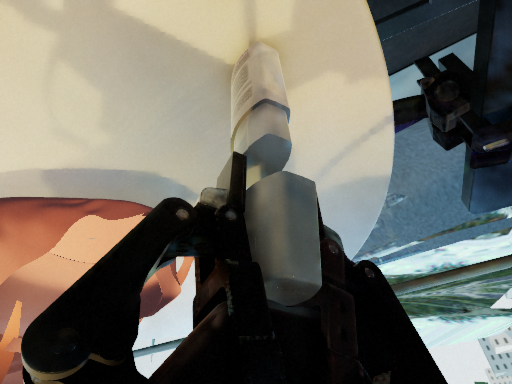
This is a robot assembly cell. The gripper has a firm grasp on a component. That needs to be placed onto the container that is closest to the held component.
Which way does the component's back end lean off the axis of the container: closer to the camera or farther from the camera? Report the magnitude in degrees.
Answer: Farther, 6.6°
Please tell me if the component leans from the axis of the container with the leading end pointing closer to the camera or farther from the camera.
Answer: Closer
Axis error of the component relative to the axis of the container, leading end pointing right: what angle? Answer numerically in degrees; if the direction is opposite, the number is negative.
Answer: 5.9
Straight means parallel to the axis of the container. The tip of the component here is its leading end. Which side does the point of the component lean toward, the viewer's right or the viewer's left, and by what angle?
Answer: The viewer's right, 5.9°
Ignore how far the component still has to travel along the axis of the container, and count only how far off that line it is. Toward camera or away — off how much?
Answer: 2.8 mm toward the camera.
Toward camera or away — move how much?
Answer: 2.8 mm away from the camera.
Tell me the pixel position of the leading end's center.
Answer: (272, 200)
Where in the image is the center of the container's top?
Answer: (261, 164)
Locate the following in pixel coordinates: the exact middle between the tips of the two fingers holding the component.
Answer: (266, 179)
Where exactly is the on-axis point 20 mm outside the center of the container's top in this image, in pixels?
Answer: (263, 193)
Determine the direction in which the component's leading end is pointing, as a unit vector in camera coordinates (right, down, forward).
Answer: [0.05, -0.83, 0.56]
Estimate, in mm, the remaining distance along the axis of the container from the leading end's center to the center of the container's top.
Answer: 27.7 mm
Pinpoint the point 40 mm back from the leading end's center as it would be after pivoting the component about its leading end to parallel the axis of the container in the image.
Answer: (281, 283)
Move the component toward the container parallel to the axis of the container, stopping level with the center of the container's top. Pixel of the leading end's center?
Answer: (268, 159)
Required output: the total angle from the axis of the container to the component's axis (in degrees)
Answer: 8.8°
